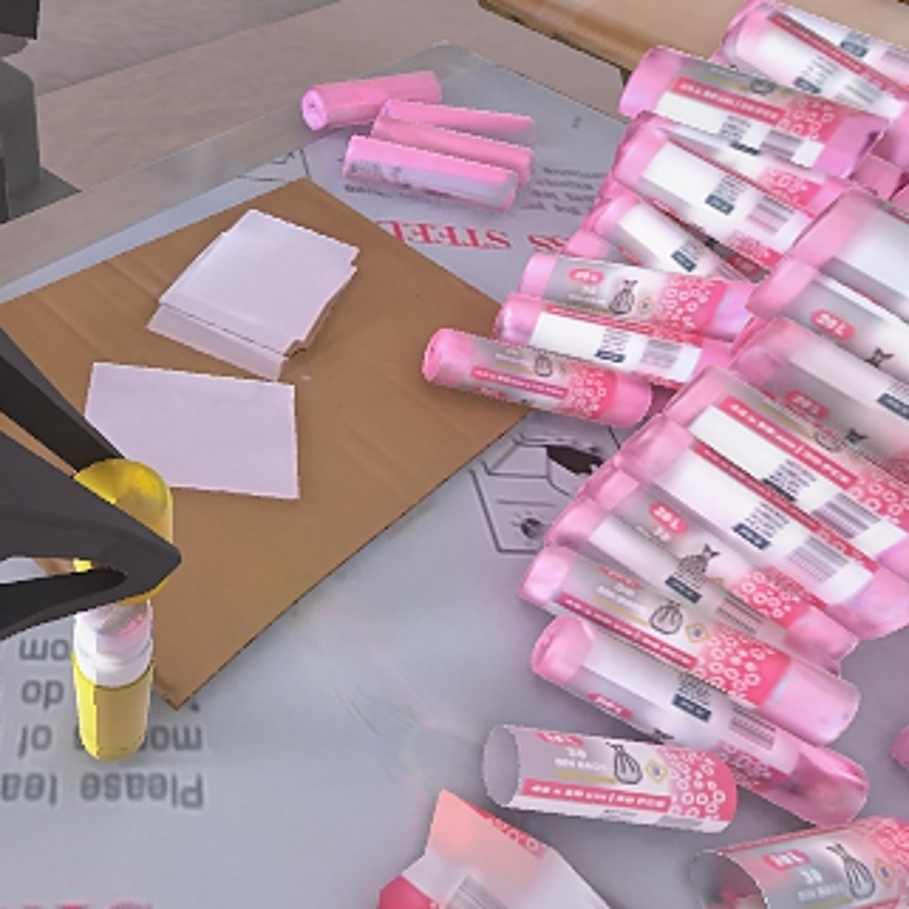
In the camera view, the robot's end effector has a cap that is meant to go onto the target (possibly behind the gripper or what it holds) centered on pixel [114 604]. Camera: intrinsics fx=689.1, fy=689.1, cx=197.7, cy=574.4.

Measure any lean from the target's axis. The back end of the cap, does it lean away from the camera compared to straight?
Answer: No
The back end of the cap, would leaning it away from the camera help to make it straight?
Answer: Yes
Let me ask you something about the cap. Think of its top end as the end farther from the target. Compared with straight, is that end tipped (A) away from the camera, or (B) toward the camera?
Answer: B
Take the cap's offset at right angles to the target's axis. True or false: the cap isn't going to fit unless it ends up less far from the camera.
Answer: True
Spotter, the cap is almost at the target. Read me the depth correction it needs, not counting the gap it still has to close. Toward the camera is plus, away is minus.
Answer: +10.7 mm
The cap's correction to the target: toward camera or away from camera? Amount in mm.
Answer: Toward camera, 10.7 mm.
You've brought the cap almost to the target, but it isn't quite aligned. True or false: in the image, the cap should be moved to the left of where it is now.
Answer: True
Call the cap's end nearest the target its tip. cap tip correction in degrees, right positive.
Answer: -4
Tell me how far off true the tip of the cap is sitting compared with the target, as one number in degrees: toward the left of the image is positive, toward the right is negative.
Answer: -4°
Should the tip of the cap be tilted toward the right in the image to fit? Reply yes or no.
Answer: no
